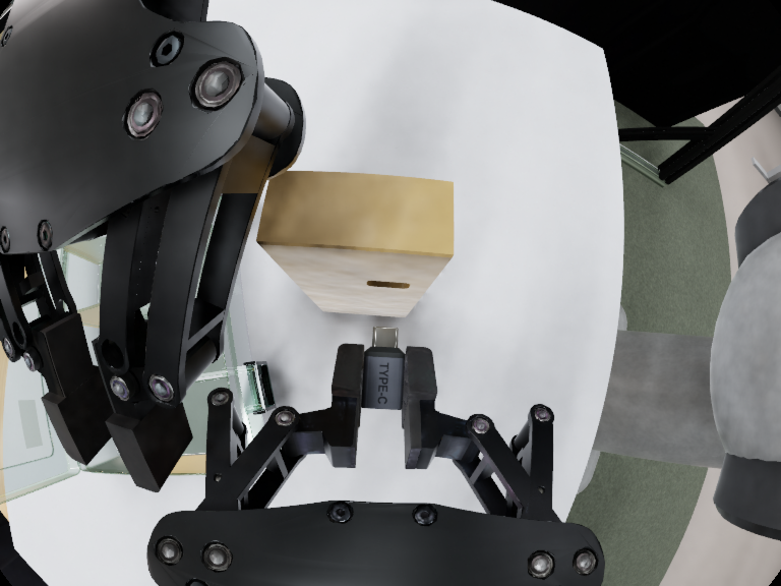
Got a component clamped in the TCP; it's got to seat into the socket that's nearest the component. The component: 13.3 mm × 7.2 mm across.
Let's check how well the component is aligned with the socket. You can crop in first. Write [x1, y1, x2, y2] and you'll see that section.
[290, 240, 490, 440]
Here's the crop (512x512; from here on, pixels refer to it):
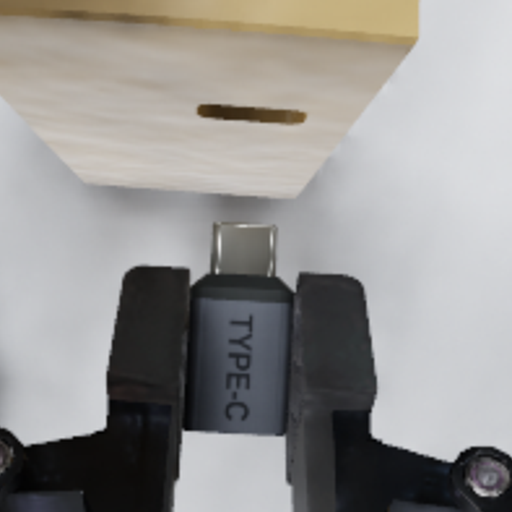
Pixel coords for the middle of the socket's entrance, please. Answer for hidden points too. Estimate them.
x=251, y=114
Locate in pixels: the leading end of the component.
x=245, y=224
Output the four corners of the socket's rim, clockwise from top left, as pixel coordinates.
x=195, y=102, x=310, y=111, x=302, y=125, x=196, y=117
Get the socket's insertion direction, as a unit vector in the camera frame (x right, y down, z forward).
[0.06, -0.98, 0.20]
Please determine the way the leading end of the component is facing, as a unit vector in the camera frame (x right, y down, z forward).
[0.05, -0.97, 0.25]
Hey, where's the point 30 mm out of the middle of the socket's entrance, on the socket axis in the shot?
x=236, y=346
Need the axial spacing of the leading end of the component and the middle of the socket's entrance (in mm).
15
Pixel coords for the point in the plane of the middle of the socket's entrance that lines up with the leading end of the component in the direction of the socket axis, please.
x=252, y=110
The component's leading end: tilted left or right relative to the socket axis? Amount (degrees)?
0.7° left
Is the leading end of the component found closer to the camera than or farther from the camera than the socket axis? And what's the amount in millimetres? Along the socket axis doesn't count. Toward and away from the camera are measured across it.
2 mm closer
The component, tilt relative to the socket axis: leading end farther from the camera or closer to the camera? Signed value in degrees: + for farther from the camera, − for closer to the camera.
2.6
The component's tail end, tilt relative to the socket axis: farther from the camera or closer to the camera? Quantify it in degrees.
2.6° closer
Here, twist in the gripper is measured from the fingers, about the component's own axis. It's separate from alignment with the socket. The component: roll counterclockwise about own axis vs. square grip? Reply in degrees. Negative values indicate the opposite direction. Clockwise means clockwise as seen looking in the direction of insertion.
0.2
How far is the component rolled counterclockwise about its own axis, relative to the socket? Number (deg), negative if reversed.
0.0
